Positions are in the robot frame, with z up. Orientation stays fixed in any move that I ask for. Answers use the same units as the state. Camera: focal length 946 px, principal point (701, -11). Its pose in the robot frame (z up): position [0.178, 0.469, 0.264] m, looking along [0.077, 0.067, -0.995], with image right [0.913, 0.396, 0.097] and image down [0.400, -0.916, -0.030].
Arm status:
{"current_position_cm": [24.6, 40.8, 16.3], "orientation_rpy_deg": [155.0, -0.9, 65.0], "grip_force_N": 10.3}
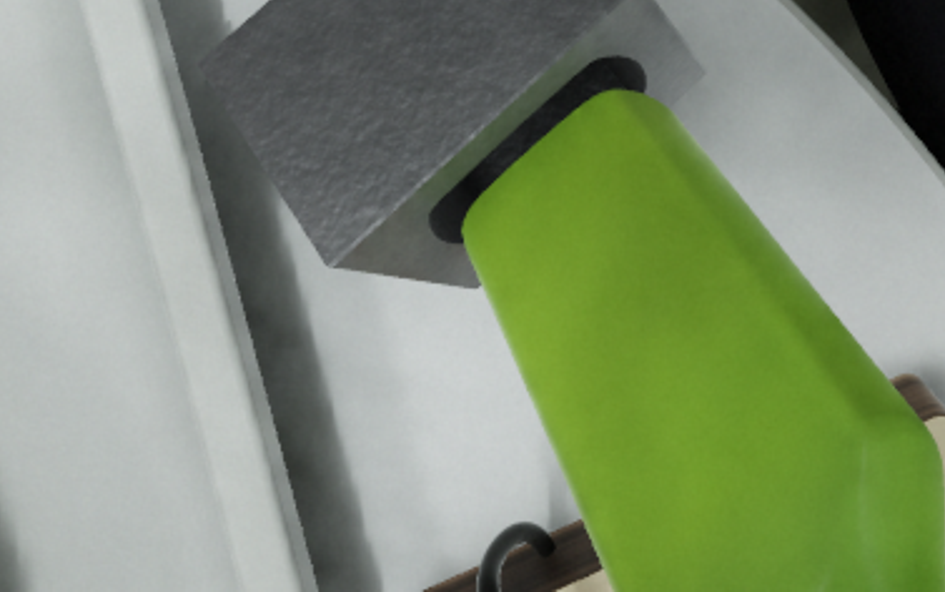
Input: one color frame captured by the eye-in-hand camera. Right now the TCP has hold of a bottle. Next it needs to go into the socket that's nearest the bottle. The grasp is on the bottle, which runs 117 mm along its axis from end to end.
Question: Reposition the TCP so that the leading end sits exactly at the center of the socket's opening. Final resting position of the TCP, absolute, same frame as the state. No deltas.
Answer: [23.8, 41.1, 15.9]

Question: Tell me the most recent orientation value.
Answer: [155.0, -0.9, 65.0]
